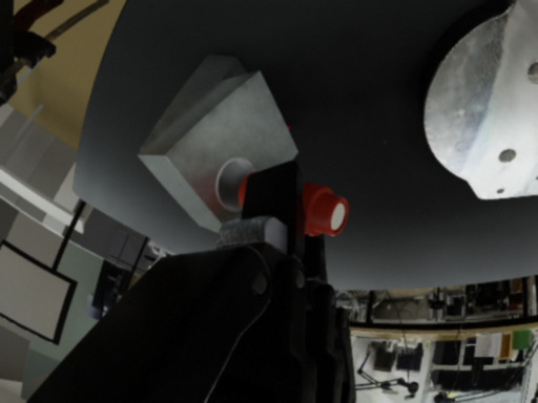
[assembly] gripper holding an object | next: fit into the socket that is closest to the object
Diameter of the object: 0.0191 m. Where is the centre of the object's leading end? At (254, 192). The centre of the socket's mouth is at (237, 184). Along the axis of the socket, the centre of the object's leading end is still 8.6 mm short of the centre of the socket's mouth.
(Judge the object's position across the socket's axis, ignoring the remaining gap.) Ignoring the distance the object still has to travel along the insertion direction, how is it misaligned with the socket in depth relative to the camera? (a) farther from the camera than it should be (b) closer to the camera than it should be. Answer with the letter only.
a
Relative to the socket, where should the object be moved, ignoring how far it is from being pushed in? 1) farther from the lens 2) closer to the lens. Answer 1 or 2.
2
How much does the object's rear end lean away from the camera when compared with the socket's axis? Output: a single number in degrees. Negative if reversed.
-2
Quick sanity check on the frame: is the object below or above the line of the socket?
Below
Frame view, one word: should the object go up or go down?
up
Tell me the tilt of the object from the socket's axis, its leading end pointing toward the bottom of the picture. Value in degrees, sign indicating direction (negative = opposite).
-4
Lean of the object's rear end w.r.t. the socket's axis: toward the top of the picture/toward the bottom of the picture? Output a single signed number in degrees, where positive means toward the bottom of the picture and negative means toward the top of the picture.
4
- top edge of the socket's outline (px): (242, 160)
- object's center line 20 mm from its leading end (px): (287, 201)
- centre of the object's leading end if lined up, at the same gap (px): (250, 186)
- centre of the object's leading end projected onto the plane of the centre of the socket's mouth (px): (241, 189)
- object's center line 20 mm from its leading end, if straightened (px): (289, 198)
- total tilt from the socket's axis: 4°
